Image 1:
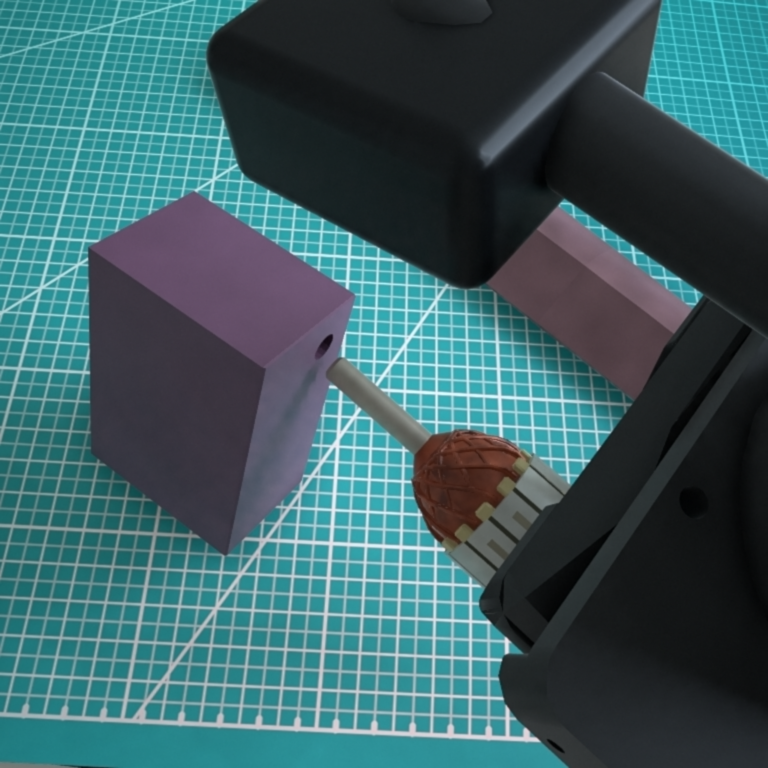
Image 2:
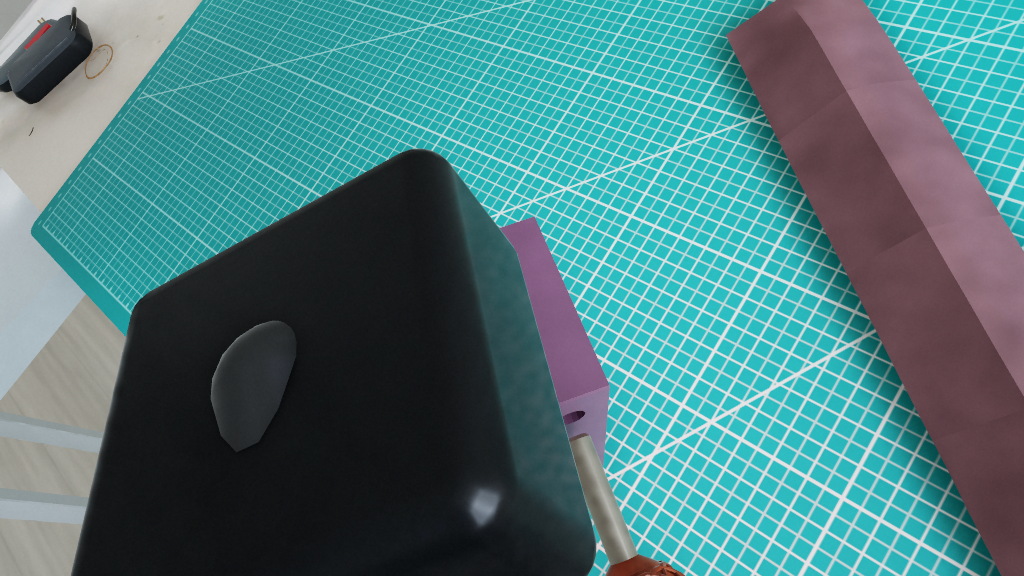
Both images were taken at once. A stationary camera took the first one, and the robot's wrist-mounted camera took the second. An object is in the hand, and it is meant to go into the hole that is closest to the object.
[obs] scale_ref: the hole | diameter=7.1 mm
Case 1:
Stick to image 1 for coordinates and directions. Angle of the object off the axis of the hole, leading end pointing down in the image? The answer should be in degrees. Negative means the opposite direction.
-8
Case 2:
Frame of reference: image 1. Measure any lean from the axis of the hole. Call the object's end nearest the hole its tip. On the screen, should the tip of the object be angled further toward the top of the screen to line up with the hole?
No
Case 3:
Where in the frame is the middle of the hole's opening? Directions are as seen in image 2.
[570, 418]
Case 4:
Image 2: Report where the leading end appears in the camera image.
[575, 436]
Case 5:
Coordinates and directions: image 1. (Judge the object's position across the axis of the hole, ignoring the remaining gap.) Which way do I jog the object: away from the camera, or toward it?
toward
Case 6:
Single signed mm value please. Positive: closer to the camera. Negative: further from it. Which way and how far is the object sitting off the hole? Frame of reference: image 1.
-2
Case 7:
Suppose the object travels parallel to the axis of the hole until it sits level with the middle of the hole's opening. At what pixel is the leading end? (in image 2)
[569, 423]
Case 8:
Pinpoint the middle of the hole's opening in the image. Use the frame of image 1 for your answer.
[324, 347]
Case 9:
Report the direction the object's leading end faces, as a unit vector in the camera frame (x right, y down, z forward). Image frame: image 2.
[-0.35, -0.89, 0.30]
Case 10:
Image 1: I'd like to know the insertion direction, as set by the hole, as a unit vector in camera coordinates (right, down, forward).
[-0.81, -0.54, 0.23]
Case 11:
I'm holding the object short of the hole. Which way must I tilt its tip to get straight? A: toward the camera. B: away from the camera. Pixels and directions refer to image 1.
B
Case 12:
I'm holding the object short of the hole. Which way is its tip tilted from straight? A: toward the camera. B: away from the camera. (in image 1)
A
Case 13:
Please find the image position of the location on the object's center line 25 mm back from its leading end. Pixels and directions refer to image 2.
[617, 543]
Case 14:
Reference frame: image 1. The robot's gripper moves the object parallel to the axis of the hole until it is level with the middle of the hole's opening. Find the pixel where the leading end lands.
[320, 357]
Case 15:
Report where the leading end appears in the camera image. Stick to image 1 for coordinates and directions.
[332, 365]
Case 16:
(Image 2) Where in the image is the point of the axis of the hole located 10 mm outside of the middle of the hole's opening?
[586, 458]
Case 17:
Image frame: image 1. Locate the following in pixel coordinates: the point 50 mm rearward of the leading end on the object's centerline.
[492, 506]
